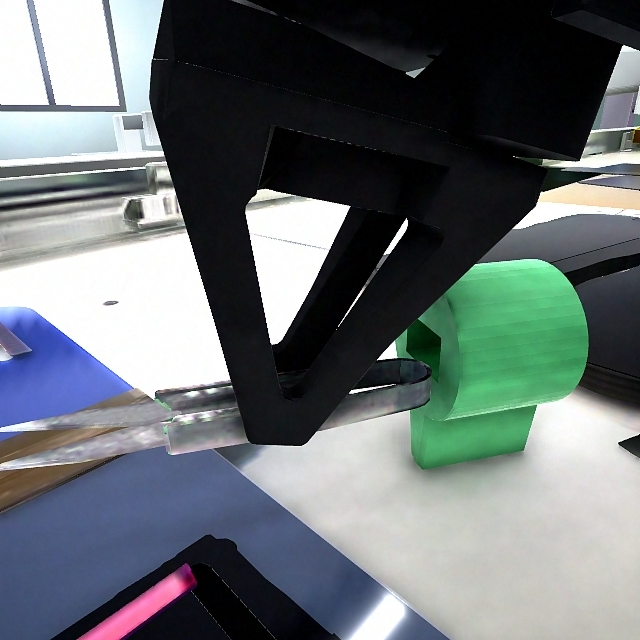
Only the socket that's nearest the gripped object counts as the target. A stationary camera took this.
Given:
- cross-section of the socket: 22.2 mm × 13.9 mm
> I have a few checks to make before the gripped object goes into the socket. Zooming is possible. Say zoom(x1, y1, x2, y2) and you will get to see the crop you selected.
zoom(310, 220, 540, 450)
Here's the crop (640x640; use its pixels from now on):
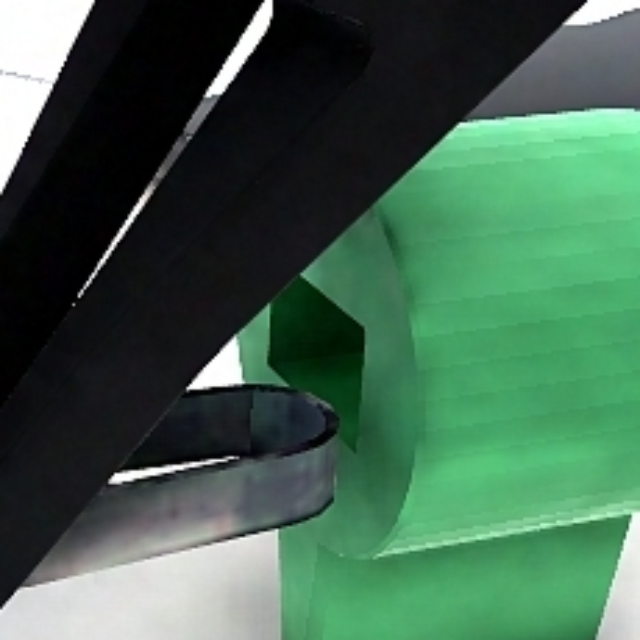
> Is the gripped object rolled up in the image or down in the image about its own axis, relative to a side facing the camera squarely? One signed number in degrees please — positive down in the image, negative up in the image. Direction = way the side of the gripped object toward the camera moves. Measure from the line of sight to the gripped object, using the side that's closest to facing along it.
31
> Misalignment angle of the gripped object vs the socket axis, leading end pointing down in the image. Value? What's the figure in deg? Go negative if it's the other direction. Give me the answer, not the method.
0
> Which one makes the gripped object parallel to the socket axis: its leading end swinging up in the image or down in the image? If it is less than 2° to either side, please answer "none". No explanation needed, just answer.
none
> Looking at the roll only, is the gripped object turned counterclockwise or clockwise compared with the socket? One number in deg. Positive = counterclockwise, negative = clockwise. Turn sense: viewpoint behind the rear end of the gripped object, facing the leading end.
0
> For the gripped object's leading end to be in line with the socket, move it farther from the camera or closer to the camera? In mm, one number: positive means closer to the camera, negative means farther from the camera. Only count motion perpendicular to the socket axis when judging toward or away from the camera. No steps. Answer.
-6.1
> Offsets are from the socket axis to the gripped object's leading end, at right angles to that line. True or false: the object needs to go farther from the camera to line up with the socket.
True
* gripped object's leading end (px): (330, 440)
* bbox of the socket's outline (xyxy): [267, 252, 366, 455]
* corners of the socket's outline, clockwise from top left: (273, 252), (366, 329), (356, 455), (267, 364)
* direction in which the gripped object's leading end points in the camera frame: [0.97, -0.12, 0.21]
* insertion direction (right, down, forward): [0.97, -0.11, 0.21]
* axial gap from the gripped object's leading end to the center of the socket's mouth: 2.4 mm
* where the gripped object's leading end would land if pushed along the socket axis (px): (352, 437)
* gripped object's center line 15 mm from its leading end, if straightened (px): (190, 461)
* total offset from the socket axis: 11.4 mm
